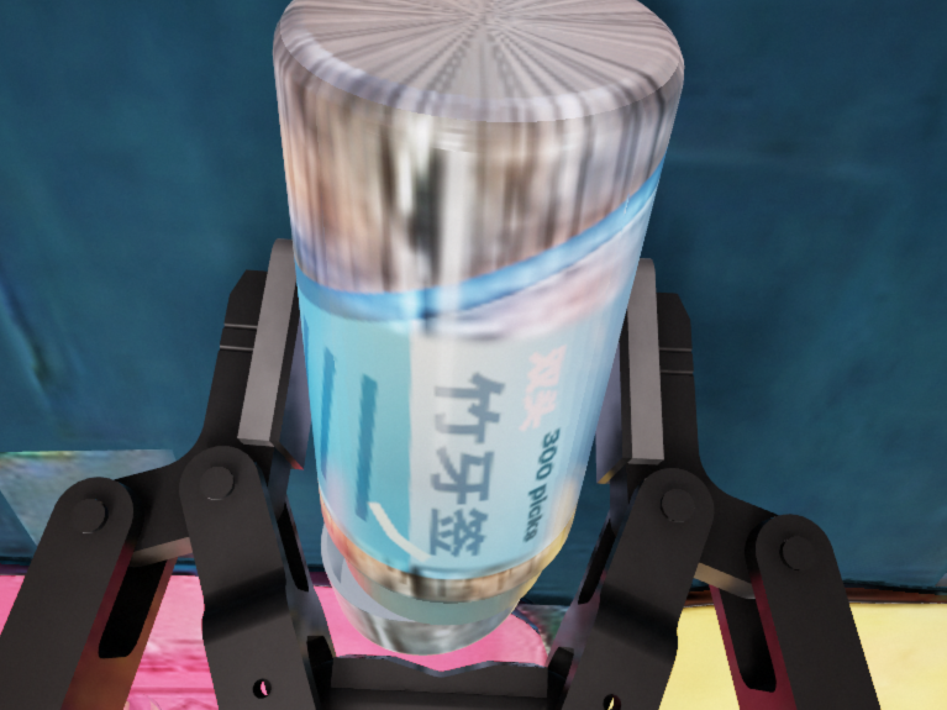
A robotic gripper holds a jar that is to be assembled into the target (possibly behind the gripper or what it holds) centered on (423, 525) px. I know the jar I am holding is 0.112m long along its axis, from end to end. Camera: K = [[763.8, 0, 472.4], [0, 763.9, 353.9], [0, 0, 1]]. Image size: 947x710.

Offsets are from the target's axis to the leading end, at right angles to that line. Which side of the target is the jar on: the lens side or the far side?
the lens side
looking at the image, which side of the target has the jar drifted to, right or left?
right
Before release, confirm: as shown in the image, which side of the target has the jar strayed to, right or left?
Right
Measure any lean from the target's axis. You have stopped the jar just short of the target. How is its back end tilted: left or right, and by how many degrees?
Right, 9°
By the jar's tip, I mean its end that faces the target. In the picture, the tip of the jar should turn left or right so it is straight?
right
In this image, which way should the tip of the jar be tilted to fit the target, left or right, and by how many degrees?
Right, 9 degrees
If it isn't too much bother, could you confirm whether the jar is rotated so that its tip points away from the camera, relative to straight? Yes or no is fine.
Yes
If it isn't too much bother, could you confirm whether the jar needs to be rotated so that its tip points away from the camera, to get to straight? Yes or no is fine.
No
